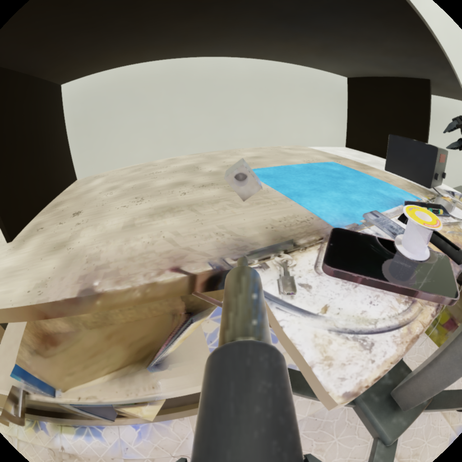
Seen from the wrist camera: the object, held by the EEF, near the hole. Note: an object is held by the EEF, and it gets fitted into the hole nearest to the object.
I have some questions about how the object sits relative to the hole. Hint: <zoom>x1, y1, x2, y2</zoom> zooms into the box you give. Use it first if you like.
<zoom>130, 110, 380, 360</zoom>
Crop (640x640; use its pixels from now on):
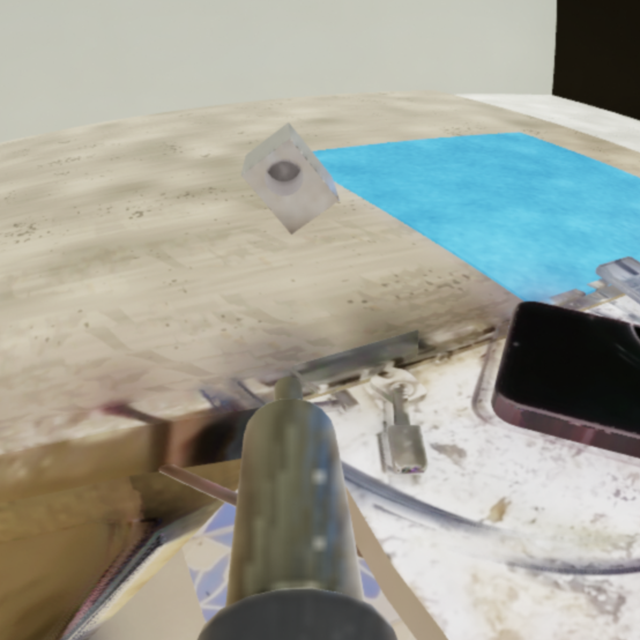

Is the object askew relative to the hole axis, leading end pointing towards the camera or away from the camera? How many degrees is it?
away, 12.5°

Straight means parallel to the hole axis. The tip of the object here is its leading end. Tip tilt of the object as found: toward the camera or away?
As found, the tip is tilted 12.5° away from the camera.

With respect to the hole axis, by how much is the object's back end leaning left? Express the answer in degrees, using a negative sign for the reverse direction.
-0.7

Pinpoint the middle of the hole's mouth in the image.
(284, 177)

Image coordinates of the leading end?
(288, 388)

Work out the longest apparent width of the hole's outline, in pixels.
38 px

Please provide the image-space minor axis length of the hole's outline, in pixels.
36 px

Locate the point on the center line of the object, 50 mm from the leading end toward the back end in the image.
(292, 498)

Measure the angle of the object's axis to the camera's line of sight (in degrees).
26.5°

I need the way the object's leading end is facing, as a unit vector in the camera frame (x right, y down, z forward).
[0.03, -0.31, 0.95]

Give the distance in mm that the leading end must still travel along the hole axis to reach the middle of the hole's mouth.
202.6 mm

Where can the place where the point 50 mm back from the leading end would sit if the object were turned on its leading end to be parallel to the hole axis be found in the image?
(288, 533)

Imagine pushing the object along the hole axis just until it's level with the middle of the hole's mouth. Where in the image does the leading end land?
(284, 178)
